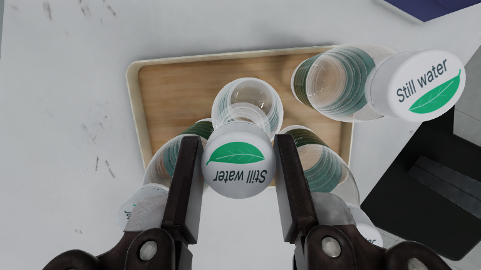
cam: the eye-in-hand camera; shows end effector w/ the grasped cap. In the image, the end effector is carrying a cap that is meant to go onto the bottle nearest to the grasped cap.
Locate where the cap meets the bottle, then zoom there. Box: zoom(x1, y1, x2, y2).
zoom(160, 60, 300, 200)
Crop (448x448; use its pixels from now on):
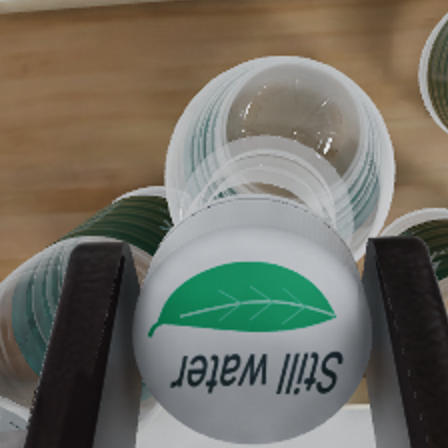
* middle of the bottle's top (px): [256, 250]
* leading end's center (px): [253, 297]
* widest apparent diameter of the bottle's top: 162 px
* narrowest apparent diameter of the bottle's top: 153 px
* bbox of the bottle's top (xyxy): [177, 170, 337, 325]
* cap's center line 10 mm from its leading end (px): [252, 325]
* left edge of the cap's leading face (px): [148, 272]
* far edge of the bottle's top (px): [237, 322]
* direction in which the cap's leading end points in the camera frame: [0.01, -0.29, 0.96]
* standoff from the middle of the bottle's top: 5.2 mm
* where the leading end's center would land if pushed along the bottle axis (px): [256, 285]
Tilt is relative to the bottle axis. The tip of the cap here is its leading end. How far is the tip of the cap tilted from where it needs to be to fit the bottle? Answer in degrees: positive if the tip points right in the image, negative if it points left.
-5°
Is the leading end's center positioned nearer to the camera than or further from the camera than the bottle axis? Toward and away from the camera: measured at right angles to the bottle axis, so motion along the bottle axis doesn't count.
further
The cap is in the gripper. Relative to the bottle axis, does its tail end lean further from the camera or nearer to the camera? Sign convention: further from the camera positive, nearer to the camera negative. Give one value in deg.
0
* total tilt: 5 degrees
